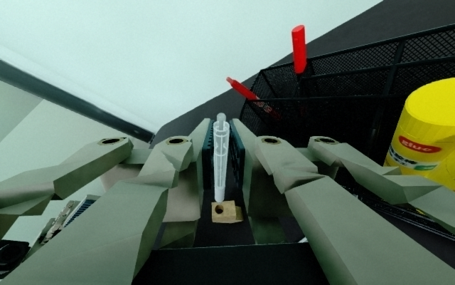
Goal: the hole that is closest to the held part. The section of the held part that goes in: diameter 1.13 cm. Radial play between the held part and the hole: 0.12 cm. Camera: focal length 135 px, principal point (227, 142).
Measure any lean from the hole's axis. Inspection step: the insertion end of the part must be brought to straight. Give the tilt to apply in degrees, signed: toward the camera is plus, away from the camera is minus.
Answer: 1.7°
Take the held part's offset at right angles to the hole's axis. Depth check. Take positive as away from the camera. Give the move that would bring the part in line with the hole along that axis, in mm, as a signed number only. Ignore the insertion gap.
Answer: +2.5
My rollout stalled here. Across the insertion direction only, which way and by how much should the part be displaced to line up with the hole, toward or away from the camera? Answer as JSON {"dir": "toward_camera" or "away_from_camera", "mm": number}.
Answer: {"dir": "away_from_camera", "mm": 2.5}
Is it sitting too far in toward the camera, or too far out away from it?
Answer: Too far in toward the camera
